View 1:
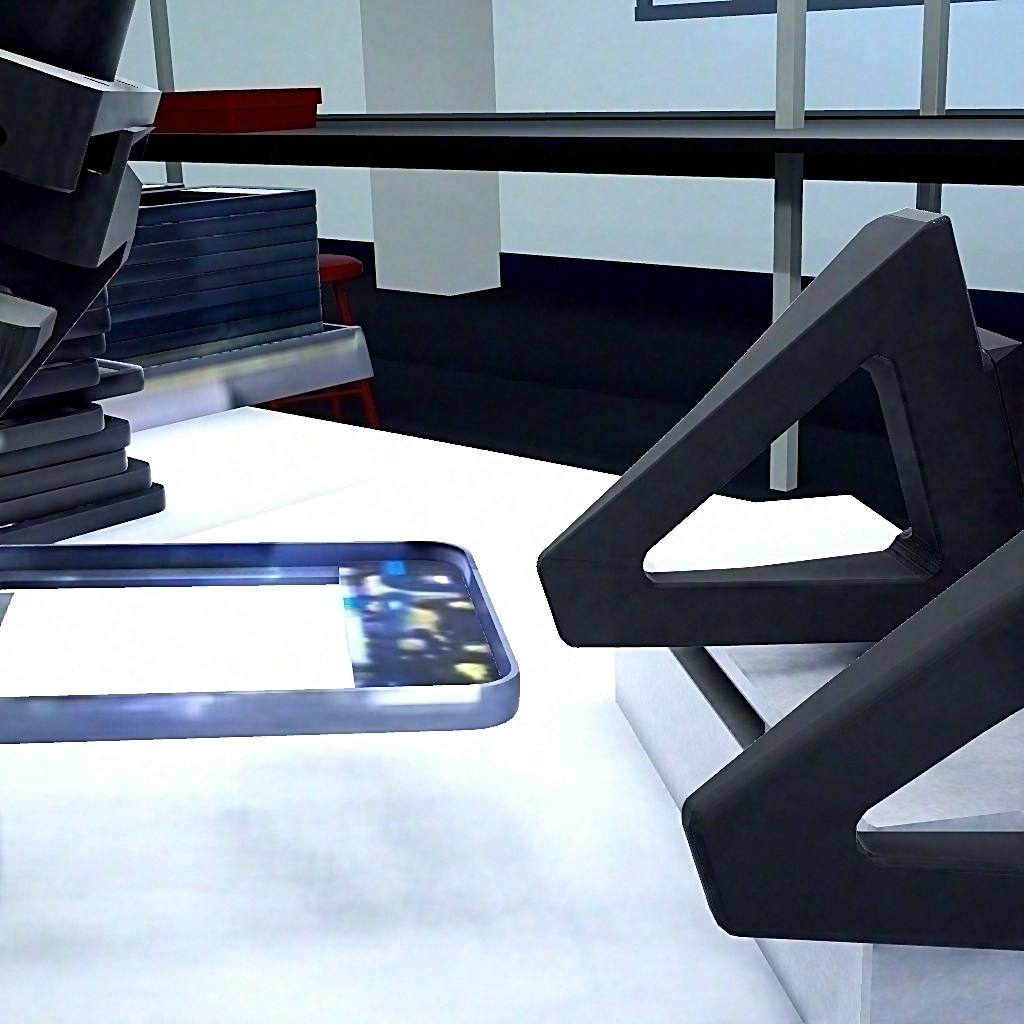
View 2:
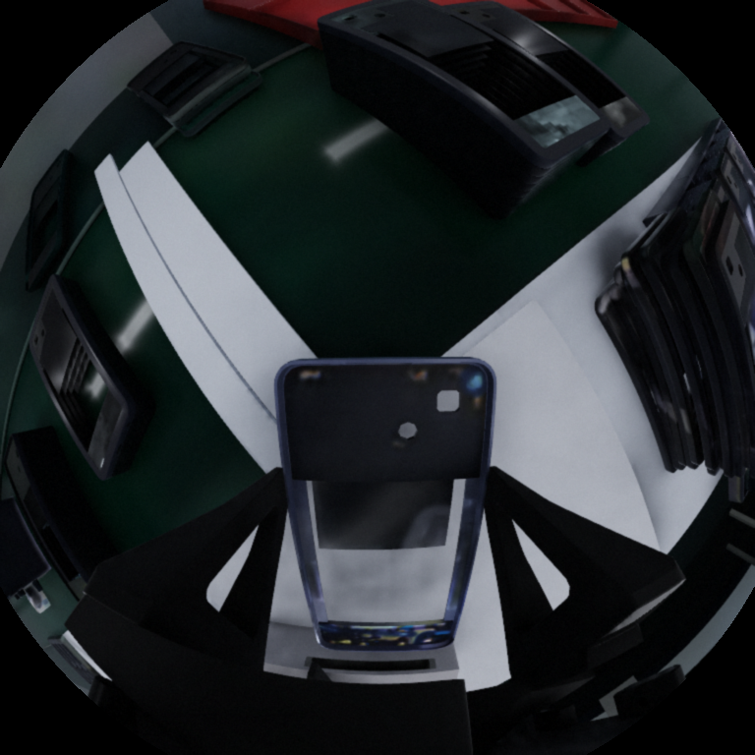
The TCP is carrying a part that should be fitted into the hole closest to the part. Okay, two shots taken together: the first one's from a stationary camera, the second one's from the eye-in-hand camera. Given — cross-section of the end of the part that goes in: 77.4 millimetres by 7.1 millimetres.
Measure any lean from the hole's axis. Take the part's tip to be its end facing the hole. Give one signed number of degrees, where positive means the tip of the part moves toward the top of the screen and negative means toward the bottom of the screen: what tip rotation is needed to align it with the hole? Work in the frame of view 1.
3.9

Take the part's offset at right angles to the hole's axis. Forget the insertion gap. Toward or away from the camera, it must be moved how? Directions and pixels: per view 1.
Toward the camera

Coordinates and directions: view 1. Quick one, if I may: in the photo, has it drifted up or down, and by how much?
Up, 8.7 mm
